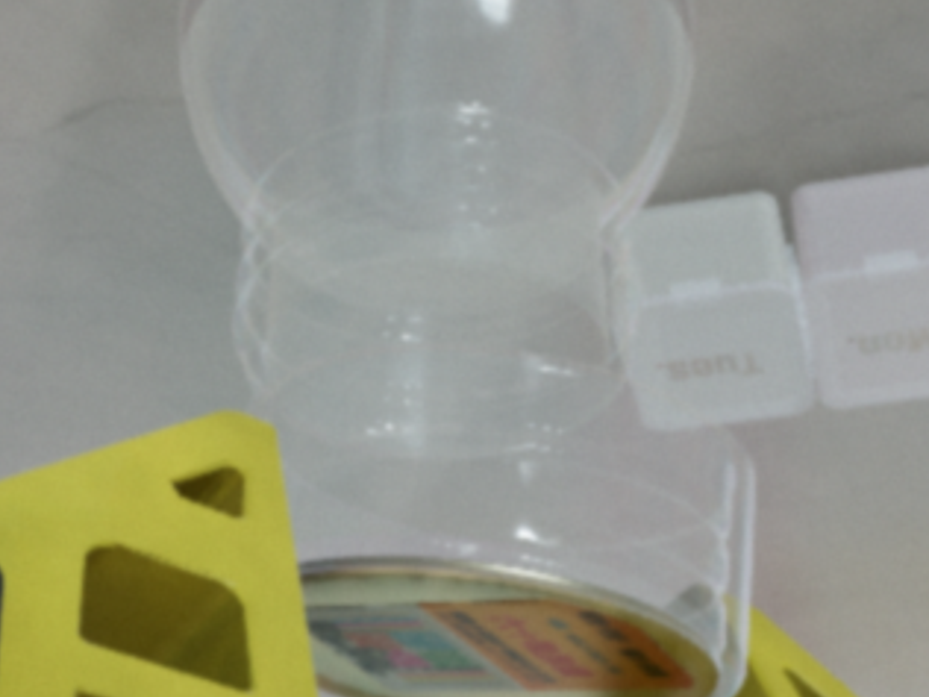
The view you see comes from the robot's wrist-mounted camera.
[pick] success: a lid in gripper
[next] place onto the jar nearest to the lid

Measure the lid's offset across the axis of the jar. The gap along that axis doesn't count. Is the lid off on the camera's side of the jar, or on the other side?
the camera's side
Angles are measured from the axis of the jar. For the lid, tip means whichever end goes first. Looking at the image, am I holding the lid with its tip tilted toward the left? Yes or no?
No
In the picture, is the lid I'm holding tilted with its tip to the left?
No
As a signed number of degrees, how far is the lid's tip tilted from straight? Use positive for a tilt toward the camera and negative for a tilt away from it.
+6°
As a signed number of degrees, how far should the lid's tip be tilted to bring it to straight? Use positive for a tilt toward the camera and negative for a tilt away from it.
-6°
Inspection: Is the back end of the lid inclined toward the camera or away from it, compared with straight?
The back end is inclined 6° away from the camera.
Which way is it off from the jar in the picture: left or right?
Right
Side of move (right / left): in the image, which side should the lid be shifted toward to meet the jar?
Left
